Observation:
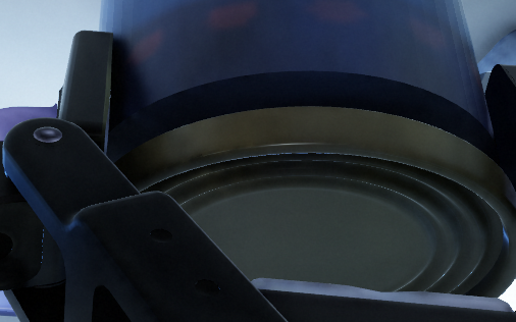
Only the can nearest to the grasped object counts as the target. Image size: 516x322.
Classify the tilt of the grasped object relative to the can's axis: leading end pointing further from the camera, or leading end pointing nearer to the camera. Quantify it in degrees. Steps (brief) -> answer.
If it were straight, the grasped object would be seen about 65° from end-on
It's seen about 60° from end-on
Its rear end leans 65 - 60 = 5° nearer to the camera, so its leading end points further from the camera
=> Further, 5°
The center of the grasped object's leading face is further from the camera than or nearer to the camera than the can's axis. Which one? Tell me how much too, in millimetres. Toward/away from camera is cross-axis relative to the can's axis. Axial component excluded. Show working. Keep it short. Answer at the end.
Leading end at (292, 235), can at (286, 191)
Gap along the axis ≈ 8.6 mm
Pushed straight on, it lands at (288, 192)
Its miss has a component of 0.9 px further from the camera
Scale that way ≈ 2.64 px/mm
Offset = 0.9 / 2.64 = 0.3 mm
=> Further, 0.3 mm
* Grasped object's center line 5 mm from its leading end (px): (293, 261)
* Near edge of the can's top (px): (278, 74)
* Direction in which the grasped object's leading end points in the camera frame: [0.06, -0.77, 0.64]
